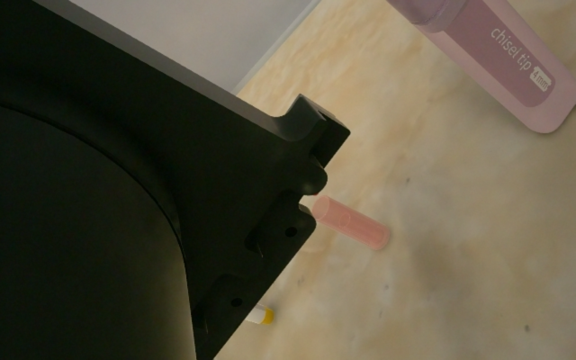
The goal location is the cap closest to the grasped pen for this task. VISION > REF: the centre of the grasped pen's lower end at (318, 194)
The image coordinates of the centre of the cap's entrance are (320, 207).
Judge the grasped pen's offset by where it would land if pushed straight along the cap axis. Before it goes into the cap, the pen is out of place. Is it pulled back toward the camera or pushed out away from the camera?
Pulled back
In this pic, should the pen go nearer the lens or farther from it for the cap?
Farther
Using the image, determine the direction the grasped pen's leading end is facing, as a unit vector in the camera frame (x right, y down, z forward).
[0.78, 0.39, 0.49]
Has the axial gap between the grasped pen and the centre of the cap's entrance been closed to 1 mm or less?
No
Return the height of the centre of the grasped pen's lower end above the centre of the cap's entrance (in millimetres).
5.5
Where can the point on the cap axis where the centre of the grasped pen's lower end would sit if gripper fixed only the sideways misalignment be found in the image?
(311, 203)
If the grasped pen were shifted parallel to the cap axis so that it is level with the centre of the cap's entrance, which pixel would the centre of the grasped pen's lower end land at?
(326, 198)
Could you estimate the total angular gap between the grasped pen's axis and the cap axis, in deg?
0
